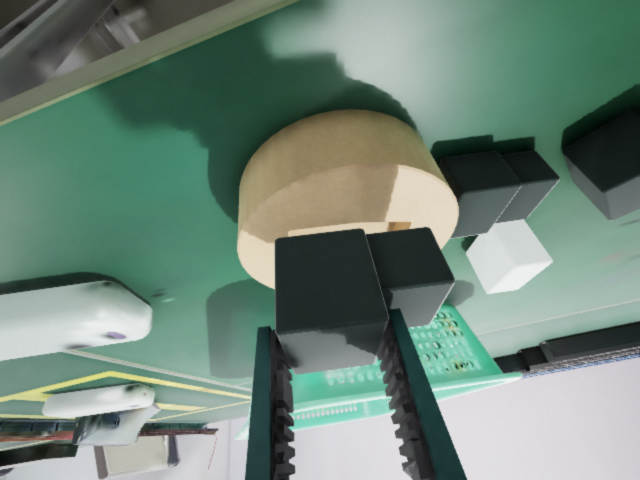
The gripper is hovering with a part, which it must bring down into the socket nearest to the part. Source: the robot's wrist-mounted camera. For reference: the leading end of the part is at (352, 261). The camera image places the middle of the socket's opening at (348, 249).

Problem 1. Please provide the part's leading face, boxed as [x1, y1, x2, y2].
[274, 225, 428, 295]

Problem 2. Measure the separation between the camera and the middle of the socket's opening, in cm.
16.6 cm

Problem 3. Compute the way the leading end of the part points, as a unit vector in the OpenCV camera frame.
[-0.11, -0.76, 0.64]

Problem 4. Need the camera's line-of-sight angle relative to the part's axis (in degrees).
56 degrees

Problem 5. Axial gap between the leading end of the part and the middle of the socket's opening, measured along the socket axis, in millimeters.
24.8 mm

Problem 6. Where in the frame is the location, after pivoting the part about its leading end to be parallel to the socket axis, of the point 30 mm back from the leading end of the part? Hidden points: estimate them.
(367, 328)

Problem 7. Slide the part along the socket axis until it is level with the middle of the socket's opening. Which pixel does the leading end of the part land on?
(342, 219)

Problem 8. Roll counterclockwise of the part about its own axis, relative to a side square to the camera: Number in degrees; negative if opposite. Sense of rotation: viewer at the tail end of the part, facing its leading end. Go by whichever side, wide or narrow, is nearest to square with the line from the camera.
-9

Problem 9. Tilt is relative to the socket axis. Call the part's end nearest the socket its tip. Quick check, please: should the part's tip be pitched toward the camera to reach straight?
Yes

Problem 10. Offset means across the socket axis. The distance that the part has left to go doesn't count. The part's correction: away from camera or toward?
Away from the camera.

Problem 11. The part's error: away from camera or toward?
Toward the camera.

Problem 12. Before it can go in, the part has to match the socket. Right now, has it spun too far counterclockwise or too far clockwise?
counterclockwise

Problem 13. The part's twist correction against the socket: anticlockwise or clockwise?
The twist correction is clockwise.
